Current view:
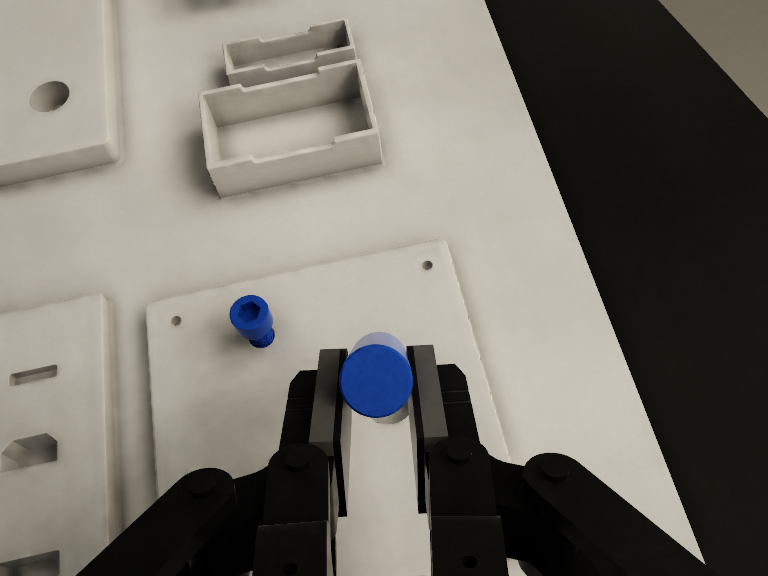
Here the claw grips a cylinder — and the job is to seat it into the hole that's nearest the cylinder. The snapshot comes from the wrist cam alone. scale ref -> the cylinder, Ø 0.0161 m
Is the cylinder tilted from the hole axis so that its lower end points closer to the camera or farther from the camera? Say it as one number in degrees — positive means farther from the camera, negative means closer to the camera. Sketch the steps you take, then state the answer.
Lower end at [379, 360]
30 mm back along its center line: [377, 371]
If it were straight, that would be at [369, 313]
The difference has a component of 52.7 px closer to the camera
At about 3.72 px/mm, that's 52.7 / 3.72 = 14.2 mm
Its top leans asin(14.2 / 30) = 28° that way, so its lower end points farther from the camera
=> +28

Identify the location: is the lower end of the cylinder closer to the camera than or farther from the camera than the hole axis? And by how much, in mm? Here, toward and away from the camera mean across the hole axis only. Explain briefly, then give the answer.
Lower end at [379, 360], hole at [388, 398]
Gap along the axis ≈ 35.9 mm
Pushed straight in, it lands at [388, 403]
Its miss has a component of 4.6 px closer to the camera
Scale that way ≈ 2.93 px/mm
Offset = 4.6 / 2.93 = 1.6 mm
=> closer, 1.6 mm

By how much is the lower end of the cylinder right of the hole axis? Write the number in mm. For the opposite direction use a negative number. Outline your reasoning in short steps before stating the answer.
Lower end at [379, 360], hole at [388, 398]
Gap along the axis ≈ 35.9 mm
Pushed straight in, it lands at [388, 403]
Its miss has a component of 1.0 px left
Scale that way ≈ 3.08 px/mm
Offset = 1.0 / 3.08 = 0.3 mm
=> -0.3
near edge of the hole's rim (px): [393, 423]
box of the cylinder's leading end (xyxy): [350, 331, 407, 388]
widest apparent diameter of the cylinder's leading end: 57 px
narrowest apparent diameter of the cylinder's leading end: 57 px
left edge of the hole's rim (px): [361, 404]
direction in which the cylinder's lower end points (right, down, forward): [0.01, 0.00, 1.00]
